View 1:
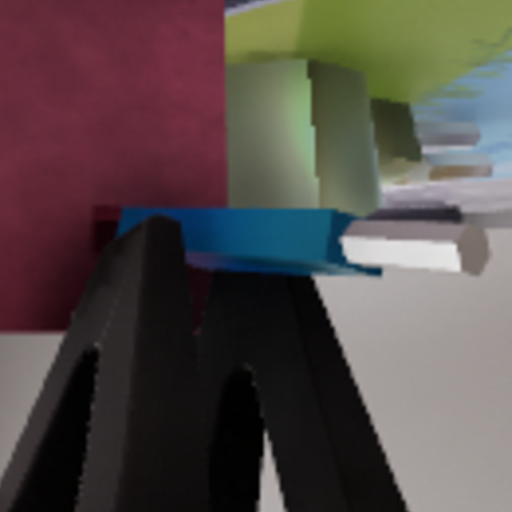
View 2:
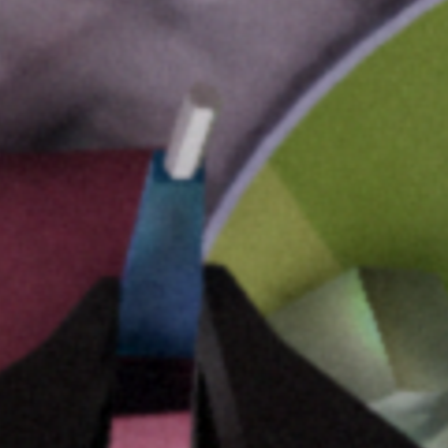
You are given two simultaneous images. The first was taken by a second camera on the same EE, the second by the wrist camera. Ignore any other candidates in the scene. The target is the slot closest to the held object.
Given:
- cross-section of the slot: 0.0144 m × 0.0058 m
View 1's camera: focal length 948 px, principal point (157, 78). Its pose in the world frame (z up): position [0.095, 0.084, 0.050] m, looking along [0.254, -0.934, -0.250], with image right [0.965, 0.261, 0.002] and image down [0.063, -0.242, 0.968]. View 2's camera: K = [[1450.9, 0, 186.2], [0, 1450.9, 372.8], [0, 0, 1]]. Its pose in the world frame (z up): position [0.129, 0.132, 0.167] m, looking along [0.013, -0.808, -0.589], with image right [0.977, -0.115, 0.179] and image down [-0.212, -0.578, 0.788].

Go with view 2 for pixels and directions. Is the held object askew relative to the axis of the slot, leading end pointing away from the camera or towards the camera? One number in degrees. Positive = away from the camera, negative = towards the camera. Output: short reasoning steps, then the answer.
Leading end at (154, 345)
50 mm back along its center line: (191, 109)
If it were straight, that would be at (191, 81)
The difference has a component of 26.5 px towards the camera
At about 5.69 px/mm, that's 26.5 / 5.69 = 4.7 mm
Its tail end leans asin(4.7 / 50) = 5° that way, so its leading end points away from the camera
=> 5
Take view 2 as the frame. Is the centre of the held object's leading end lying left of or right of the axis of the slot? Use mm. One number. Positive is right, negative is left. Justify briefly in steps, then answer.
Leading end at (154, 345), slot at (135, 345)
Gap along the axis ≈ 0.8 mm
Pushed straight in, it lands at (154, 349)
Its miss has a component of 18.9 px right
Scale that way ≈ 6.86 px/mm
Offset = 18.9 / 6.86 = 2.8 mm
=> 2.8
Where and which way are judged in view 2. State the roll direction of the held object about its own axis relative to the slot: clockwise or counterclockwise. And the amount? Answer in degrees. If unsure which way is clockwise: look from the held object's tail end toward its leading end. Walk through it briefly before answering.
Across its leading end, its midline runs from (108, 341) to (200, 349)
Matched to the slot, that would run from (108, 349) to (199, 341)
So it's rolled about 11° clockwise
=> clockwise, 11°
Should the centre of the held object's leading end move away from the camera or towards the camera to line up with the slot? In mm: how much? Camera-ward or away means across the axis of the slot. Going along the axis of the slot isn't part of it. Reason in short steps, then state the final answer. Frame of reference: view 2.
View 2: leading end at (154, 345), slot at (135, 345)
View 1: leading end at (164, 238), slot at (143, 231)
Let g be the gap along the axis, d the offset away from view 2's camera, and s the offset to the right in view 2
s ≈ 2.8 mm
In view 2 it looks 0.3 mm out along the axis: 0.63 g + 0.78 d - 0.01 s = 0.3
In view 1 it looks 1.4 mm across the axis (down is positive): -0.89 d + 0.45 s = 1.4
Solving: g = 0.7 mm, d = -0.2 mm
=> away, 0.2 mm
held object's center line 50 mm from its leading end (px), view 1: (442, 248)
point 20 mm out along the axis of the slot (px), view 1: (225, 215)
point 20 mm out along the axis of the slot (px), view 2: (146, 252)
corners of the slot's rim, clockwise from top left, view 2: (83, 333), (180, 326), (187, 357), (89, 364)
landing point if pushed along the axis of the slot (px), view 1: (161, 239)
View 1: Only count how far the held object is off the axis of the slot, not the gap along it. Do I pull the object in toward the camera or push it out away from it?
Pull it in toward the camera, 2.4 mm.
